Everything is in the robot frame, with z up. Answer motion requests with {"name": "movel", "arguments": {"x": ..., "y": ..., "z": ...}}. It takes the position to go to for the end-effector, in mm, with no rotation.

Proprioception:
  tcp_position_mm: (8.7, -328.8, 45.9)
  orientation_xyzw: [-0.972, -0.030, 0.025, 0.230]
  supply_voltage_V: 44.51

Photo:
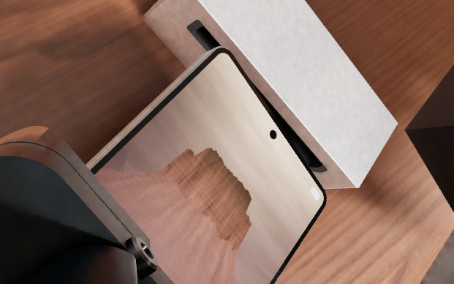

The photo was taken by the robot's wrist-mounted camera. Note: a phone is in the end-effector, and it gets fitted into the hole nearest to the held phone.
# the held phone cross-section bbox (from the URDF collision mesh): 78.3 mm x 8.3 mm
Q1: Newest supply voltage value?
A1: 44.51 V
